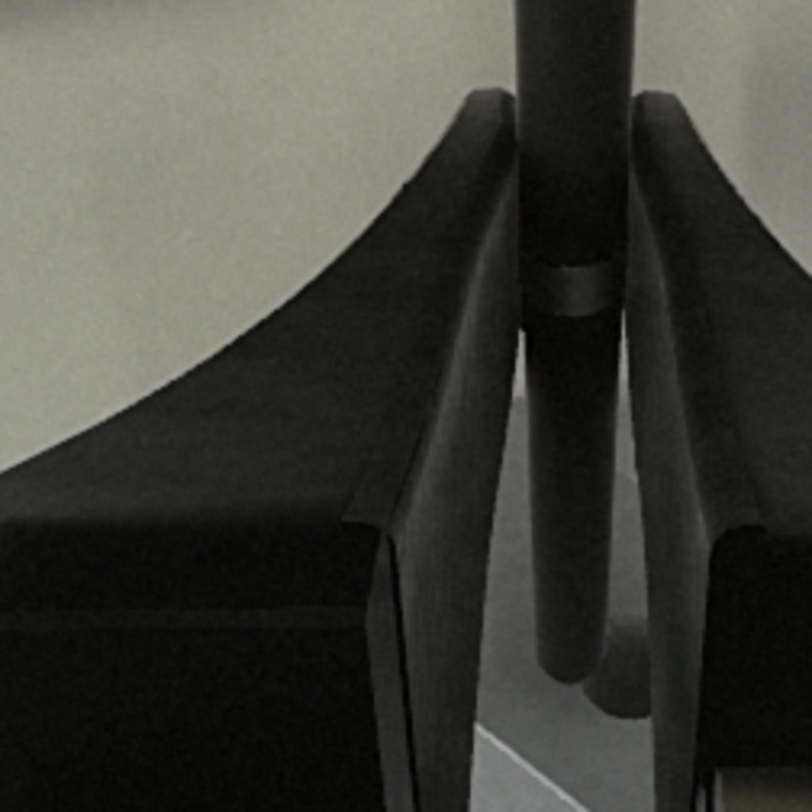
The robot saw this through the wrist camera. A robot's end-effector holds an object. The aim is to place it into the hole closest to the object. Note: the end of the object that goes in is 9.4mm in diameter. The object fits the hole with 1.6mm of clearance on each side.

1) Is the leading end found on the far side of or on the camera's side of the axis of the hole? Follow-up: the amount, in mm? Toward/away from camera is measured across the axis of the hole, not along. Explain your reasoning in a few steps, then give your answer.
Leading end at (570, 668), hole at (630, 665)
Gap along the axis ≈ 1.9 mm
Pushed straight in, it lands at (570, 679)
Its miss has a component of 15.3 px towards the camera
Scale that way ≈ 8.41 px/mm
Offset = 15.3 / 8.41 = 1.8 mm
So: camera's side, 1.8 mm
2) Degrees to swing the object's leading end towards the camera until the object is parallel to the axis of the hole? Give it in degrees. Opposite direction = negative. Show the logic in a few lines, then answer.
Leading end at (570, 668)
50 mm back along its center line: (572, 325)
If it were straight, that would be at (571, 326)
The difference has a component of 1.3 px away from the camera
At about 7.11 px/mm, that's 1.3 / 7.11 = 0.2 mm
Its tail end leans asin(0.2 / 50) = 0° that way
So: 0
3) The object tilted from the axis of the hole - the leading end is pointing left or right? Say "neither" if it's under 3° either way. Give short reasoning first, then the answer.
Leading end at (570, 668)
50 mm back along its center line: (572, 325)
If it were straight, that would be at (571, 326)
The difference has a component of 1.4 px right
At about 10.16 px/mm, that's 1.4 / 10.16 = 0.1 mm
Its tail end leans asin(0.1 / 50) = 0° that way
So: neither
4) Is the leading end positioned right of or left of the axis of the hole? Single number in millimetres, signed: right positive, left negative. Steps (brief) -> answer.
Leading end at (570, 668), hole at (630, 665)
Gap along the axis ≈ 1.9 mm
Pushed straight in, it lands at (570, 679)
Its miss has a component of 60.2 px left
Scale that way ≈ 8.54 px/mm
Offset = 60.2 / 8.54 = 7.0 mm
So: -7.0
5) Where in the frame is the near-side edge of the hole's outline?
(631, 720)
